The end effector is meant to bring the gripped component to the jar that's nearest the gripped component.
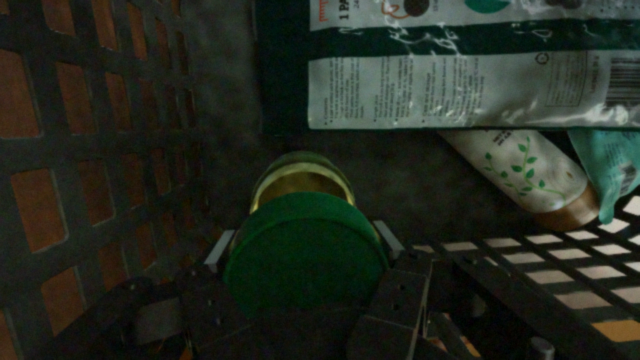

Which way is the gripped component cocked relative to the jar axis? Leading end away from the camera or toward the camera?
Toward
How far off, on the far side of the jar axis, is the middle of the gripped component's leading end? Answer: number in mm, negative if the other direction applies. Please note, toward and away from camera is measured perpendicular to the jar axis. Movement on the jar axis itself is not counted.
+8.1
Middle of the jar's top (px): (304,222)
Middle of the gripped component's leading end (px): (306,260)
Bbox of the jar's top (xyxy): [249, 168, 357, 271]
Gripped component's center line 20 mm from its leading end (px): (308,288)
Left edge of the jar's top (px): (248,226)
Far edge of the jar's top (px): (307,272)
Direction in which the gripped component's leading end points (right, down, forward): [-0.07, -0.27, 0.96]
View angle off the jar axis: 20 degrees
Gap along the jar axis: 29.9 mm
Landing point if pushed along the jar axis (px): (304,235)
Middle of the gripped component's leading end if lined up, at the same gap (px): (305,244)
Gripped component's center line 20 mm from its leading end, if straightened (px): (308,285)
